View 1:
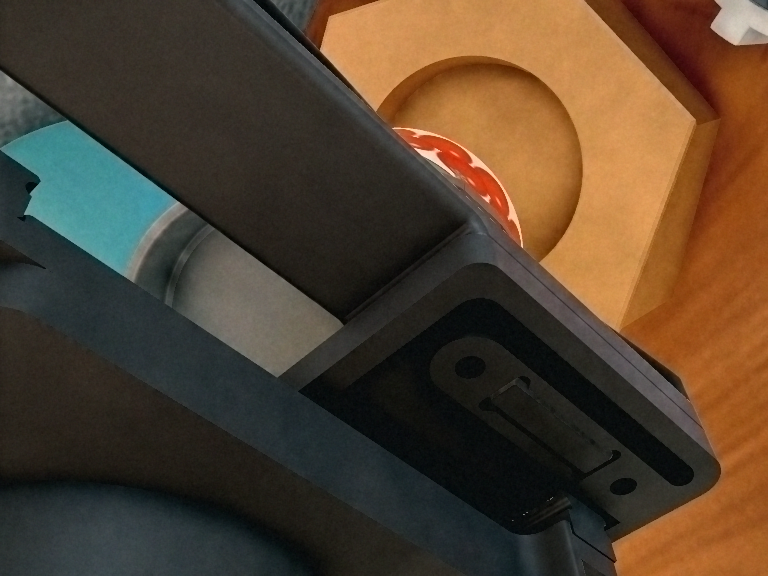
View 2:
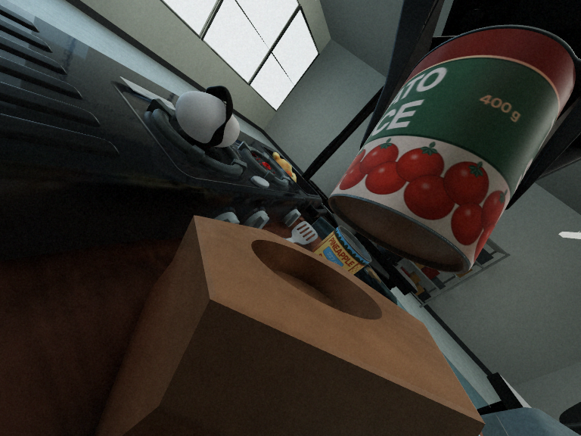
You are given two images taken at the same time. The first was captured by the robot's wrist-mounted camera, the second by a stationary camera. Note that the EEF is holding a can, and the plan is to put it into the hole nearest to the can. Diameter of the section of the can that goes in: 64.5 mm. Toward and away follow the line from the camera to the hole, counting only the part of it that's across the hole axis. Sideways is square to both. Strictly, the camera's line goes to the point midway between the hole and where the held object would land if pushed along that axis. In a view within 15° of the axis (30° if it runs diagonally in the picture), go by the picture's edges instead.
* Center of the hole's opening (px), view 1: [465, 173]
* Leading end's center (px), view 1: [401, 250]
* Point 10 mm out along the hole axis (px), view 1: [456, 173]
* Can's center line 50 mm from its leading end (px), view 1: [338, 305]
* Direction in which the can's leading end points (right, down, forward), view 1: [0.29, -0.27, 0.92]
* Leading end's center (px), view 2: [384, 234]
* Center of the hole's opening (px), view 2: [313, 271]
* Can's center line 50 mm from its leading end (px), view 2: [436, 151]
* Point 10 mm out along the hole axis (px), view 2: [322, 253]
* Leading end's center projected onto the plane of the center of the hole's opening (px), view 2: [355, 292]
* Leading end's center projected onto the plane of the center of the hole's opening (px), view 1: [436, 242]

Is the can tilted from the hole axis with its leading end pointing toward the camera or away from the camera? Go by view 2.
Toward

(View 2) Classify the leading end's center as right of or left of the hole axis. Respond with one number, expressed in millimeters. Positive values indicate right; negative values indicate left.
21

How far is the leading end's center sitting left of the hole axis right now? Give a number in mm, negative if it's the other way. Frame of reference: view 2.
-21

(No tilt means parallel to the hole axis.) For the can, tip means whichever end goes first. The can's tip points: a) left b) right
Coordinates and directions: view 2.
a

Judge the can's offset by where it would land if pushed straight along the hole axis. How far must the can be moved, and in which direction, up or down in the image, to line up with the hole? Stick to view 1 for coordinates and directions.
20 mm up

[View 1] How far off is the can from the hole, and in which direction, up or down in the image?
20 mm down
